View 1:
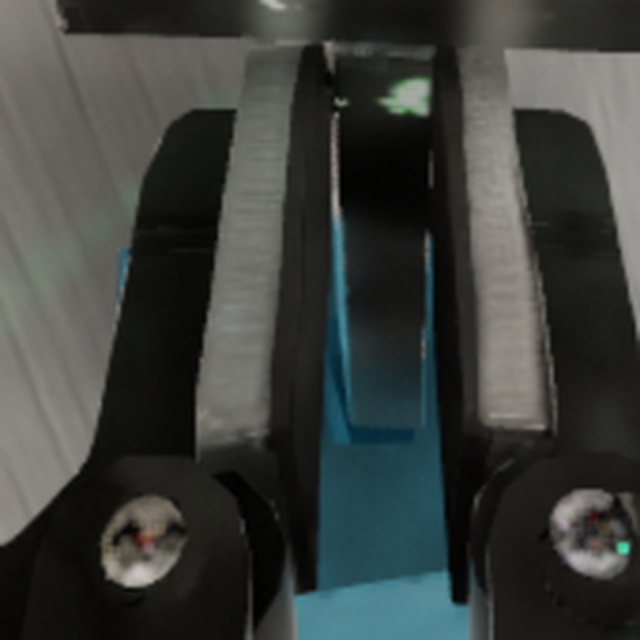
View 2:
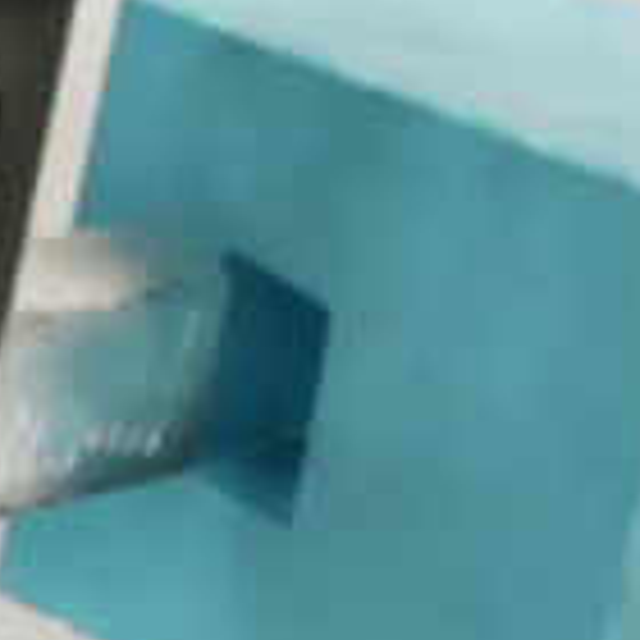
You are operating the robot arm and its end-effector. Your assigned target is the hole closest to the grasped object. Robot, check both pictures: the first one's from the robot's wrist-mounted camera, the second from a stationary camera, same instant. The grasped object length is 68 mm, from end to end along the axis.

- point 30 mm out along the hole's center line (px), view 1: x=329, y=233
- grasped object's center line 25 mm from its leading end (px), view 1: x=377, y=234
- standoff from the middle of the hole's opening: 7.1 mm
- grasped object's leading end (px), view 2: x=173, y=343
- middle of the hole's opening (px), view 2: x=256, y=387

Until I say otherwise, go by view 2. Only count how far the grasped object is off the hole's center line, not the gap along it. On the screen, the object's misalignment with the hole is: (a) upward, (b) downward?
(a) upward

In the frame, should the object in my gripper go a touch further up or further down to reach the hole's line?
down

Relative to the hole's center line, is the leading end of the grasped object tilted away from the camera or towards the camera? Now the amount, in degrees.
5.9 degrees towards

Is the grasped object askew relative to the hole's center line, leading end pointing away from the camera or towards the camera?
towards
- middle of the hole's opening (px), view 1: x=363, y=376
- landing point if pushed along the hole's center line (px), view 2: x=237, y=330
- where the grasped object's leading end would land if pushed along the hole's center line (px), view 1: x=387, y=399
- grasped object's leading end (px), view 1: x=380, y=369
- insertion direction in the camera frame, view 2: [0.57, -0.09, 0.82]
